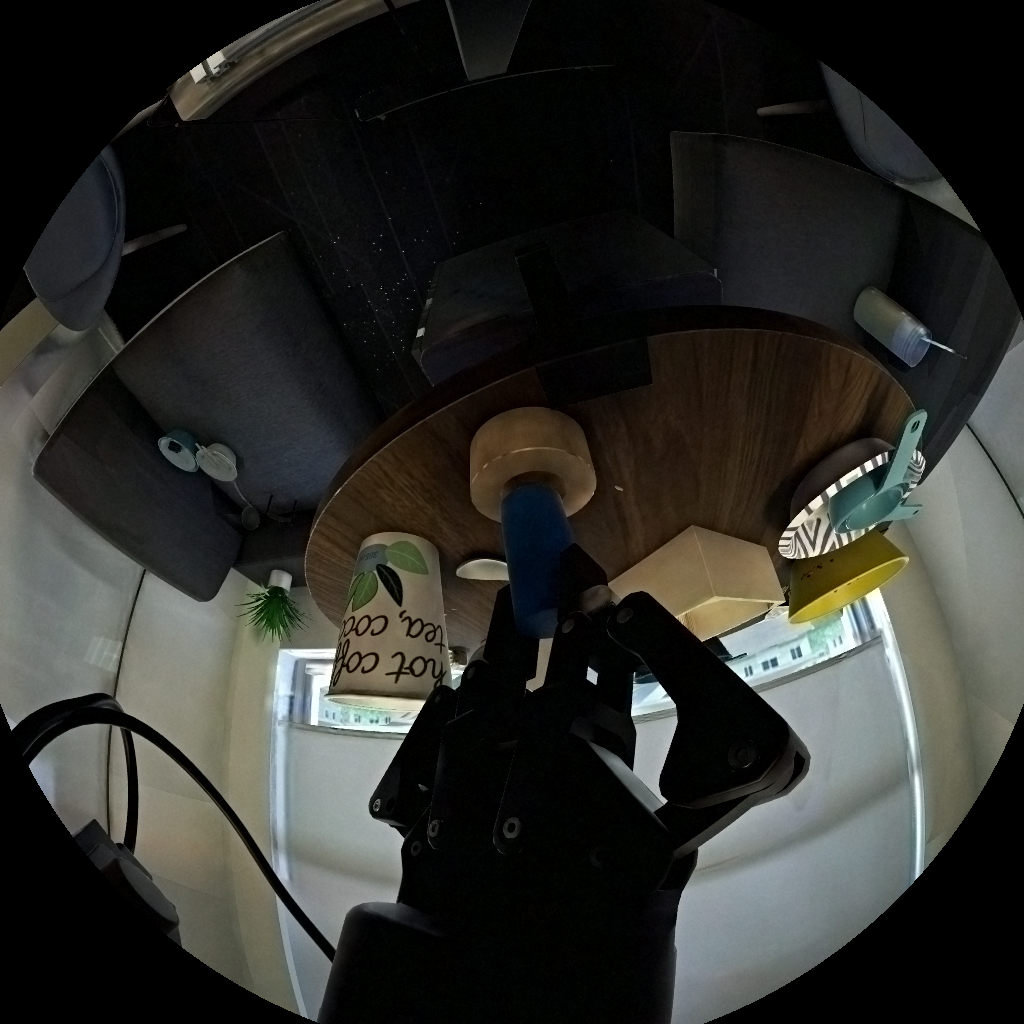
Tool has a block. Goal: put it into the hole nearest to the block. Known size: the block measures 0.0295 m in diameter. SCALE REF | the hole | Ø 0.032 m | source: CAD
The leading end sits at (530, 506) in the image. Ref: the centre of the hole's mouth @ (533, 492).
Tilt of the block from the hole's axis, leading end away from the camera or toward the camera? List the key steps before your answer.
Leading end at (530, 506)
50 mm back along its center line: (550, 602)
If it were straight, that would be at (542, 608)
The difference has a component of 4.3 px toward the camera
At about 0.84 px/mm, that's 4.3 / 0.84 = 5.1 mm
Its back end leans asin(5.1 / 50) = 6° that way, so its leading end points away from the camera
Answer: away
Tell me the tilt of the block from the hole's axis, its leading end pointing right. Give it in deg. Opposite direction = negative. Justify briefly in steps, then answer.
Leading end at (530, 506)
50 mm back along its center line: (550, 602)
If it were straight, that would be at (542, 608)
The difference has a component of 9.1 px right
At about 2.53 px/mm, that's 9.1 / 2.53 = 3.6 mm
Its back end leans asin(3.6 / 50) = 4° that way, so its leading end points left
Answer: -4
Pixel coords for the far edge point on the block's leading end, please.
(533, 526)
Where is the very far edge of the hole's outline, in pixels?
(535, 511)
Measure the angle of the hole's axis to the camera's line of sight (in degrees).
53°
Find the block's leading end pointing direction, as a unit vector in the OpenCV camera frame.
[-0.12, -0.75, 0.65]
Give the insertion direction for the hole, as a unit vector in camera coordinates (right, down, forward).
[-0.06, -0.82, 0.56]
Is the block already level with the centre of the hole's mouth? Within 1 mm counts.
no
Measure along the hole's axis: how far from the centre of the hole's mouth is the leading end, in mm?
8.1 mm
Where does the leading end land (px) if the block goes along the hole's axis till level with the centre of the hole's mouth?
(529, 493)
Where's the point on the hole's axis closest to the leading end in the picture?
(535, 506)
